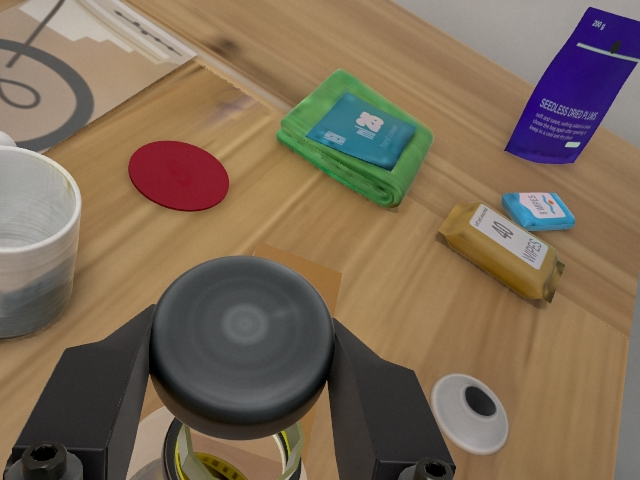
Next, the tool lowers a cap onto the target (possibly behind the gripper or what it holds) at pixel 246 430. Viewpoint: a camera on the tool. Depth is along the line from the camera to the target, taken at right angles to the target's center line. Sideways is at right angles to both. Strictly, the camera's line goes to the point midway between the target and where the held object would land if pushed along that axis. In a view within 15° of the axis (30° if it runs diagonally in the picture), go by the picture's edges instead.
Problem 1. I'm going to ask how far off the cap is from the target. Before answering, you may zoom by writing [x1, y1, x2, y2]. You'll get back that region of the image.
[50, 90, 440, 480]
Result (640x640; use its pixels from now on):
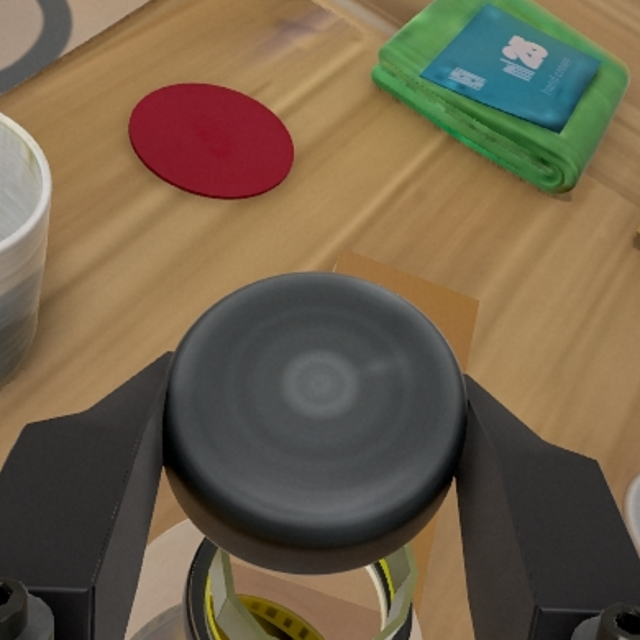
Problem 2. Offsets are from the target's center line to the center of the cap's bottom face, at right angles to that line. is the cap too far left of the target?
yes
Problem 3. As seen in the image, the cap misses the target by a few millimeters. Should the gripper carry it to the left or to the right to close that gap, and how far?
To the right, 10.5 mm
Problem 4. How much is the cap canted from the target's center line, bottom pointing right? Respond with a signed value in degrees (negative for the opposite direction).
7
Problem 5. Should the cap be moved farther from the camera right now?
Yes
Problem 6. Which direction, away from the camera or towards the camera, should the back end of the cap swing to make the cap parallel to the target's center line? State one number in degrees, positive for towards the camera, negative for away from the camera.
-9
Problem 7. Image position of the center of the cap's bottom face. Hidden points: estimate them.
(313, 431)
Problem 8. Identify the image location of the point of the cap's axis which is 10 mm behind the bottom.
(318, 396)
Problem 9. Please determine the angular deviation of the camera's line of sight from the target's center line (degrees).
29 degrees
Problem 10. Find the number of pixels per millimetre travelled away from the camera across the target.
5.3
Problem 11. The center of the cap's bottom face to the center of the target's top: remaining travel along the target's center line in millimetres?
42.5 mm
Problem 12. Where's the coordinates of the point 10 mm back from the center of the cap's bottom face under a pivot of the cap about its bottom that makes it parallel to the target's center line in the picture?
(332, 391)
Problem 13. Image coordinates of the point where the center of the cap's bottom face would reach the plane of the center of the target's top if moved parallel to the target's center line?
(248, 566)
